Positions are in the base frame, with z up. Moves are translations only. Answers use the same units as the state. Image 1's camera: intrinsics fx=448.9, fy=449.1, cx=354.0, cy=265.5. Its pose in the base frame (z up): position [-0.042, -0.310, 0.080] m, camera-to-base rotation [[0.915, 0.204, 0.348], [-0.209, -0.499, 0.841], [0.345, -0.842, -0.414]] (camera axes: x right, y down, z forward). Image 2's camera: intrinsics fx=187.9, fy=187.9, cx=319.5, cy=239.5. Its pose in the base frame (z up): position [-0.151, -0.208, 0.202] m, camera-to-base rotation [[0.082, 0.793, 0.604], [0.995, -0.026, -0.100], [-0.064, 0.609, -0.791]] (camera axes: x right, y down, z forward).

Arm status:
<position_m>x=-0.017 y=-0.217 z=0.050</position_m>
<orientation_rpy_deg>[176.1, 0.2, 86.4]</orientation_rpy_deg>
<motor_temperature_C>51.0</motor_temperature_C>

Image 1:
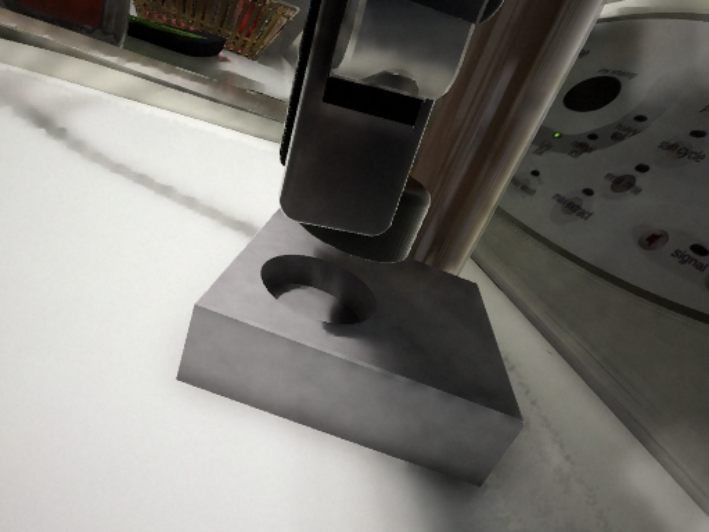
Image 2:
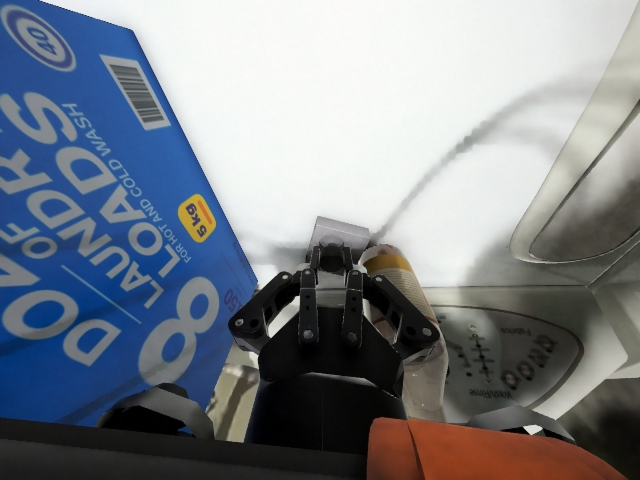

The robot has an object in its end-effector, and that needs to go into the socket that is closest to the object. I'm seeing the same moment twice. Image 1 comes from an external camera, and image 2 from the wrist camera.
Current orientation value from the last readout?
[176.1, 0.2, 86.4]
